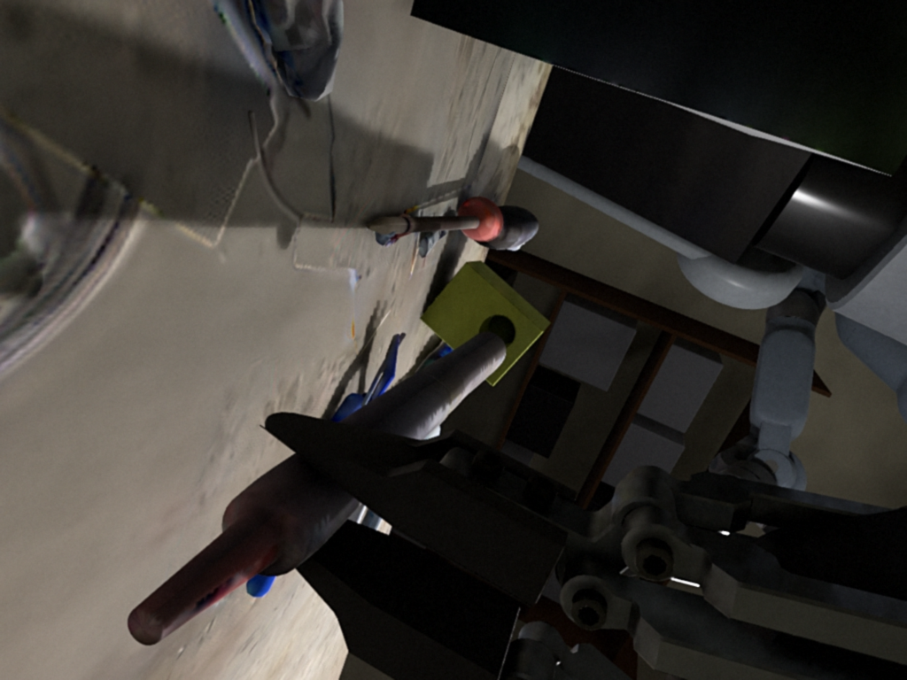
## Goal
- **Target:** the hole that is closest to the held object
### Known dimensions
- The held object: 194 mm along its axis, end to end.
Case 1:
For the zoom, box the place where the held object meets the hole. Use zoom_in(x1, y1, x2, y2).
zoom_in(430, 290, 550, 410)
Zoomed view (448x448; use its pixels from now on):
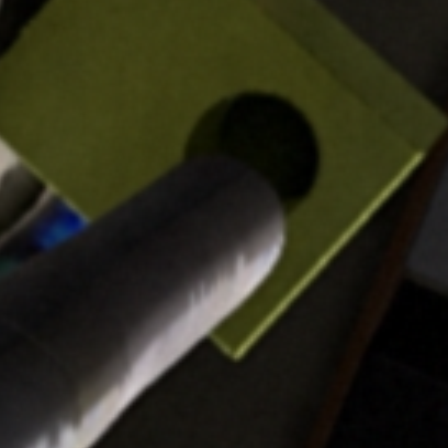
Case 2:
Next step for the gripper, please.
Move the held object 5 mm left and 1 mm up in the image. Then slide it straight in.
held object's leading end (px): (211, 226)
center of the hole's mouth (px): (249, 159)
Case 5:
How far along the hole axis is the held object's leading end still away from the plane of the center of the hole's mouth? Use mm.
Can't tell exactly when looking along the axis: about 25 to 56 mm. A look from the side would settle it.
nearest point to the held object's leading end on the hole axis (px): (173, 214)
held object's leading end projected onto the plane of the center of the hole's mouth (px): (282, 168)
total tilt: 1°
